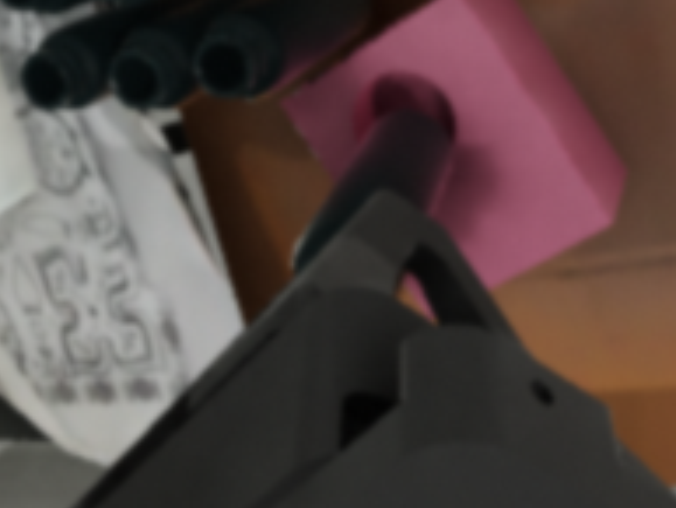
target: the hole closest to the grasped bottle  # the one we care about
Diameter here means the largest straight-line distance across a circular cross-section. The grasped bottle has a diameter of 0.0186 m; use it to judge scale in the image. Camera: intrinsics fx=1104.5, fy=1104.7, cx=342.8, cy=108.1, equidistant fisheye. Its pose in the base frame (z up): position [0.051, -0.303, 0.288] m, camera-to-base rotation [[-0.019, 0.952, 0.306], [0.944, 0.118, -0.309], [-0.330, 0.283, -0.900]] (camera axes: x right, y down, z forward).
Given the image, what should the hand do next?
Swing the grasped bottle's back end 5° left and 3° up in the image, pivoting on its leading end. Move the grasped bottle 3 mm left and 4 mm up in the image. Then guide it straight in.
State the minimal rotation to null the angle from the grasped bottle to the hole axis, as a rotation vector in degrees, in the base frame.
[5, -3, 0]
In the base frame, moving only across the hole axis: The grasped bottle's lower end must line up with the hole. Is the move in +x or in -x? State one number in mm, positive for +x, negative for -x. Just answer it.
-4
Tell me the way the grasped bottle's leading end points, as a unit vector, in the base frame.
[-0.05, -0.09, -0.99]
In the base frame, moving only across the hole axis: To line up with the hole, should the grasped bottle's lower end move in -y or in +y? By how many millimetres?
3 mm -y
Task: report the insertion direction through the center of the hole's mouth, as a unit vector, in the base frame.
[0.00, 0.00, -1.00]
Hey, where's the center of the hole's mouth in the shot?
(403, 123)
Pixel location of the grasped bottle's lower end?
(409, 150)
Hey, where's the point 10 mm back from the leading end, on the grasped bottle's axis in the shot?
(399, 169)
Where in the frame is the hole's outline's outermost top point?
(404, 71)
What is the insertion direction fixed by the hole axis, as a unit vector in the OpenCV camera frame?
[0.33, -0.28, 0.90]
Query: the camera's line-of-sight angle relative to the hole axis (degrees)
24
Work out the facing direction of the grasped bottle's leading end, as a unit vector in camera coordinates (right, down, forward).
[0.25, -0.34, 0.91]
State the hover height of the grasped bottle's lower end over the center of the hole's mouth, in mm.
5
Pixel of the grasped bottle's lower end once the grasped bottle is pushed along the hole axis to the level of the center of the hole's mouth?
(416, 143)
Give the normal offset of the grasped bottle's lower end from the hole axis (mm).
5
